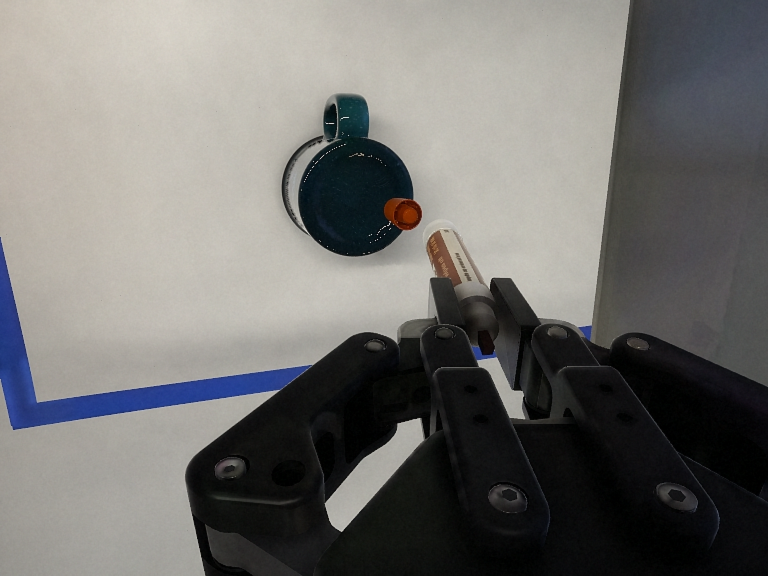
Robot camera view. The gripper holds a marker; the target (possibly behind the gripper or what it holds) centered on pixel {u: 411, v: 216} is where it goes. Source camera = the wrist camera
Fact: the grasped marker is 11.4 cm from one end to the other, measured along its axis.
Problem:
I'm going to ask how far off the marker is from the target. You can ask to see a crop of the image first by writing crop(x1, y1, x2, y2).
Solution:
crop(370, 170, 500, 300)
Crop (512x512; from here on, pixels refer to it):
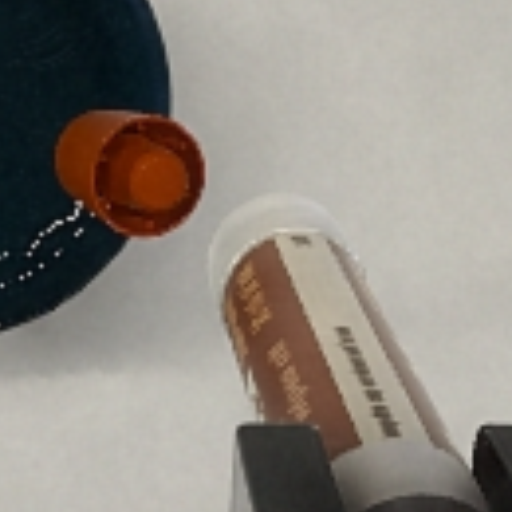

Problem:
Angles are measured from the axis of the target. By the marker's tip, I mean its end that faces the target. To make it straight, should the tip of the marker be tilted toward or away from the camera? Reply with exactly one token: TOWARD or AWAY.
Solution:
TOWARD

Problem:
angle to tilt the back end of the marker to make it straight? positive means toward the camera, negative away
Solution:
-13°

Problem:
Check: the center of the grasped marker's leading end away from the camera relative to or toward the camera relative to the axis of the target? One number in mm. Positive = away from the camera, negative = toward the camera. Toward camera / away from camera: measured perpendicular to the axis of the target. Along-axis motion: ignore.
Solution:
3.5

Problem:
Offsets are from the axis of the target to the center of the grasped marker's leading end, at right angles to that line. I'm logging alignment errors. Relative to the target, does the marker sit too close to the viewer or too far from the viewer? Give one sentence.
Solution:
It sits too far from the viewer.

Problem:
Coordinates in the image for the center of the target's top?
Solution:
[161, 182]

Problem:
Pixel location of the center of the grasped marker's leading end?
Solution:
[277, 260]

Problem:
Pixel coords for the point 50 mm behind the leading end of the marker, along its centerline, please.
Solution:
[336, 402]

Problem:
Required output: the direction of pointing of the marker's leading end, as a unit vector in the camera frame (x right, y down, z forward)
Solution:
[-0.02, -0.39, 0.92]

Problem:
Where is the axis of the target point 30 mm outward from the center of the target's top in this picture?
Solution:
[243, 214]

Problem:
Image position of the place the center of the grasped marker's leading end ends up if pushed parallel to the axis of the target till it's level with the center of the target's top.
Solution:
[172, 216]
